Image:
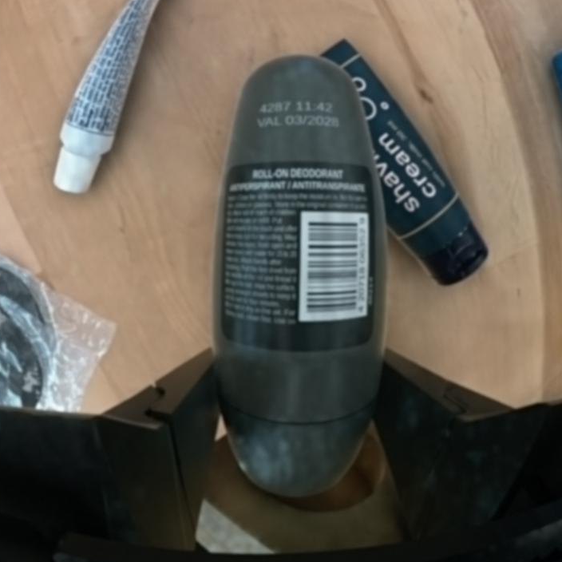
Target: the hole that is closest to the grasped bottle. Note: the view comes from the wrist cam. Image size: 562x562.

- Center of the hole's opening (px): (319, 458)
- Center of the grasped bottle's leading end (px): (294, 464)
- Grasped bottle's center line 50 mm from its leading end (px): (299, 308)
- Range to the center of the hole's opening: 12.0 cm
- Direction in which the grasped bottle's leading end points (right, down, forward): [0.01, 0.96, 0.28]
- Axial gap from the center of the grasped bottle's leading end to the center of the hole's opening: 2.2 mm
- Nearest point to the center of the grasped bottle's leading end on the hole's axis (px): (319, 453)
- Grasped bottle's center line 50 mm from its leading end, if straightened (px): (298, 318)
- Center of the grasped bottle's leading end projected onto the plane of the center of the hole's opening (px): (294, 468)
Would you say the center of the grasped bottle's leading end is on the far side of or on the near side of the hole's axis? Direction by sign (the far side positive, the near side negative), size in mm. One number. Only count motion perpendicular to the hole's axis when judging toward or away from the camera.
-5.2
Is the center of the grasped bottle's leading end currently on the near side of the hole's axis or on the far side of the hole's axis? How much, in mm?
Near side, 5.2 mm
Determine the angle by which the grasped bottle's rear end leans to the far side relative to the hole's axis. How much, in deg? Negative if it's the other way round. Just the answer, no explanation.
8
